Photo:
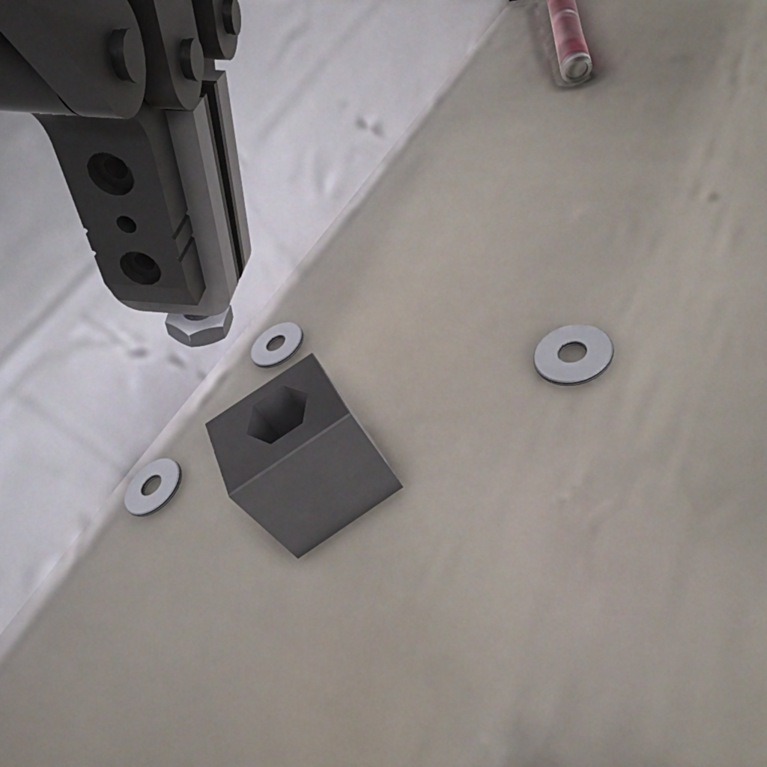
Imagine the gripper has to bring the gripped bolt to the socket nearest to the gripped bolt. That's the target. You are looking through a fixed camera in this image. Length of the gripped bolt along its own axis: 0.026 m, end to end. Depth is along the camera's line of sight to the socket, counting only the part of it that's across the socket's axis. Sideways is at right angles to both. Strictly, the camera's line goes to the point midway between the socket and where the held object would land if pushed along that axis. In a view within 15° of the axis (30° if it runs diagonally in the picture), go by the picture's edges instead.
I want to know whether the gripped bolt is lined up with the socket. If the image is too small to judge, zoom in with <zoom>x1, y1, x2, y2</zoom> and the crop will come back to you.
<zoom>130, 270, 340, 480</zoom>
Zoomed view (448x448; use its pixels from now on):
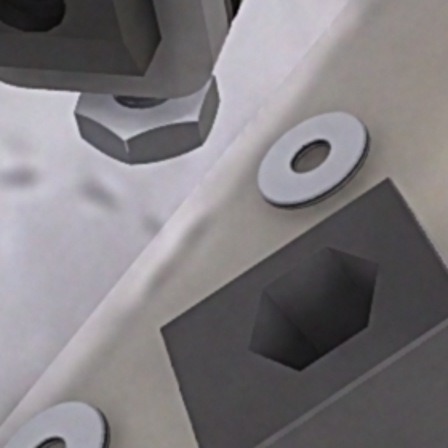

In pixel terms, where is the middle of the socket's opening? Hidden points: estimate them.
(313, 306)

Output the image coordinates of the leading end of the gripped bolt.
(152, 123)

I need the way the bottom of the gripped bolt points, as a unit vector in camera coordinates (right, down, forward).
[-0.02, 0.71, 0.71]

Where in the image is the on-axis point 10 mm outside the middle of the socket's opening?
(265, 250)

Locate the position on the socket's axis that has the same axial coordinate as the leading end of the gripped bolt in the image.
(162, 129)

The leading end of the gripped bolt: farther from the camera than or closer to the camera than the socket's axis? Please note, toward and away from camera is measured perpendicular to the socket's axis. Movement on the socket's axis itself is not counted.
farther

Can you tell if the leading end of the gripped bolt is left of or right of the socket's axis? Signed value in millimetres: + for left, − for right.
0.3

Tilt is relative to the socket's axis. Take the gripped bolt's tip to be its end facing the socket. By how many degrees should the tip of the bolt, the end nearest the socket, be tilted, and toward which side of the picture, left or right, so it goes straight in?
21° to the right

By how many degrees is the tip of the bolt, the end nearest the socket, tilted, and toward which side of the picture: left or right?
21° to the left
